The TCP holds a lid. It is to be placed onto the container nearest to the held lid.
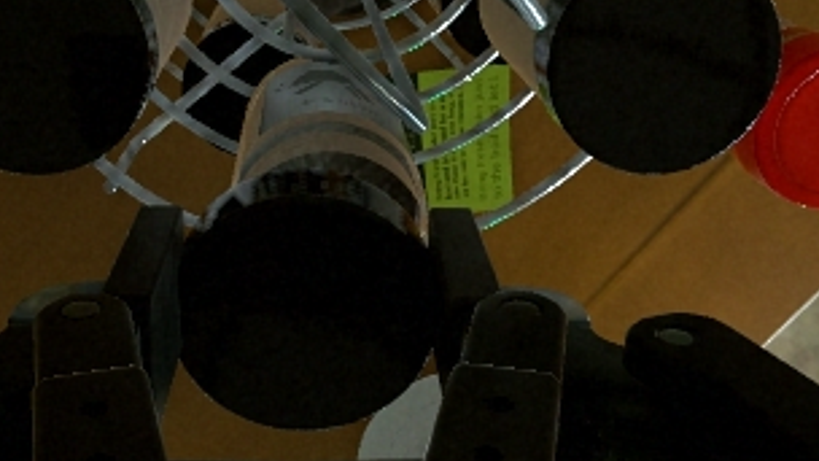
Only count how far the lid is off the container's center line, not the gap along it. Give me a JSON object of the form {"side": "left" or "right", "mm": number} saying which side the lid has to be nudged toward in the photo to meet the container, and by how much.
{"side": "right", "mm": 4.7}
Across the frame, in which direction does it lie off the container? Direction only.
left
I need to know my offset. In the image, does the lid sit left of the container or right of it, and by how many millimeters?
Left of it, 4.7 mm
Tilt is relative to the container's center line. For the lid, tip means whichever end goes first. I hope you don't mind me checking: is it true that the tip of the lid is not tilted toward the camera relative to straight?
No
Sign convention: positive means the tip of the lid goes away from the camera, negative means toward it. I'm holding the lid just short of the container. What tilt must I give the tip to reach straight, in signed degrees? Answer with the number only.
4
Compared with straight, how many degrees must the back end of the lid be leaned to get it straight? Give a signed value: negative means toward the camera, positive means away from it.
-4°
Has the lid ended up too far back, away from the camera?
No
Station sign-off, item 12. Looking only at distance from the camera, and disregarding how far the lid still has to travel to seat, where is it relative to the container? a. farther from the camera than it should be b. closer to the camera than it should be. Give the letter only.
b
